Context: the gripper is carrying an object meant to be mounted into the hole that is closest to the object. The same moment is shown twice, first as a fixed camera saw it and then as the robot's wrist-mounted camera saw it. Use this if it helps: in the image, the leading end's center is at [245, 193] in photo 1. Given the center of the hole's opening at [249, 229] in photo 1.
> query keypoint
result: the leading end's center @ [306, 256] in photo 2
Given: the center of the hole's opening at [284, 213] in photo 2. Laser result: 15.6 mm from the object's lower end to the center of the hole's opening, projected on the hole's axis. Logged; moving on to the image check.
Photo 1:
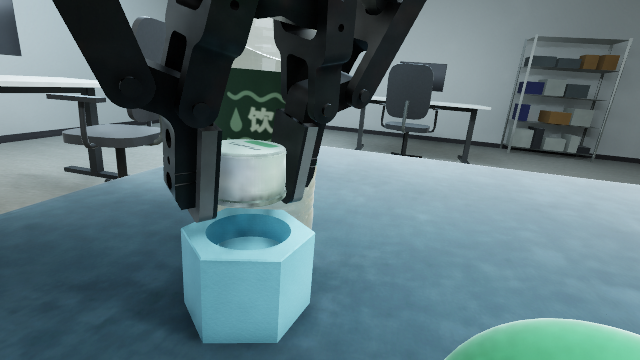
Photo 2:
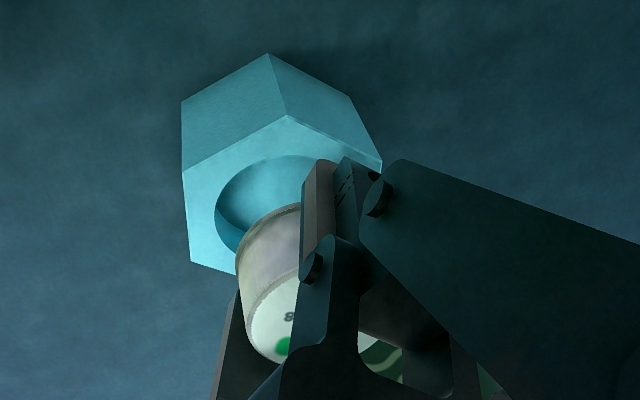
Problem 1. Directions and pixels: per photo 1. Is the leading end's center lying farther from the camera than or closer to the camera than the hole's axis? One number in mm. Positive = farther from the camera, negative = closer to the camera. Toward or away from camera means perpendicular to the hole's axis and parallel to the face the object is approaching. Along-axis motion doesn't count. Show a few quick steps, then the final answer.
Photo 1: leading end at [245, 193], hole at [249, 229]
Photo 2: leading end at [306, 256], hole at [284, 213]
Let g be the gap along the axis, d the offset away from photo 1's camera, and s the offset to the right in photo 1
s ≈ -1.8 mm
In photo 1 it looks 15.2 mm out along the axis: 0.9 g + 0.43 d = 15.2
In photo 2 it looks 2.7 mm across the axis (right is positive): 0.42 d - 0.91 s = 2.7
Solving: g = 15.7 mm, d = 2.5 mm
Answer: +2.5
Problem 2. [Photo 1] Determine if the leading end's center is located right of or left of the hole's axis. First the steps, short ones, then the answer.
Leading end at [245, 193], hole at [249, 229]
Gap along the axis ≈ 15.6 mm
Pushed straight in, it lands at [245, 227]
Its miss has a component of 4.3 px left
Scale that way ≈ 2.38 px/mm
Offset = 4.3 / 2.38 = 1.8 mm
Answer: Left
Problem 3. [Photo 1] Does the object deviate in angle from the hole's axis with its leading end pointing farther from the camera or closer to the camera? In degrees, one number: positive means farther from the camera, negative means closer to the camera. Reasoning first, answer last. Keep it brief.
If it were straight, the object would be seen about 71° from end-on
It's seen about 71° from end-on
Its back end leans 71 - 71 = 0°
Answer: 0
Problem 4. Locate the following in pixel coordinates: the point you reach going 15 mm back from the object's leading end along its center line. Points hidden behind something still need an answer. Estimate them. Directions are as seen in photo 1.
[245, 158]
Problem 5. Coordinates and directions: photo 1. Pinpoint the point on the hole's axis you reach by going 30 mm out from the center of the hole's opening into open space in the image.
[250, 161]
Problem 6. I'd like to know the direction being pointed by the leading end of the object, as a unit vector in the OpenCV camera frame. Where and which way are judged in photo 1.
[-0.07, 0.96, 0.28]
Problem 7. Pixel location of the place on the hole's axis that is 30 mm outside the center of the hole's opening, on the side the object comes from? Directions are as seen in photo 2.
[305, 299]
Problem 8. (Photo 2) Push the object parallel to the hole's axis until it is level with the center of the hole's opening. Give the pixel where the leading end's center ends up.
[295, 215]
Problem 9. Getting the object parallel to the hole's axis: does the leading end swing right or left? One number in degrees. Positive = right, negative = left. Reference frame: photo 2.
0
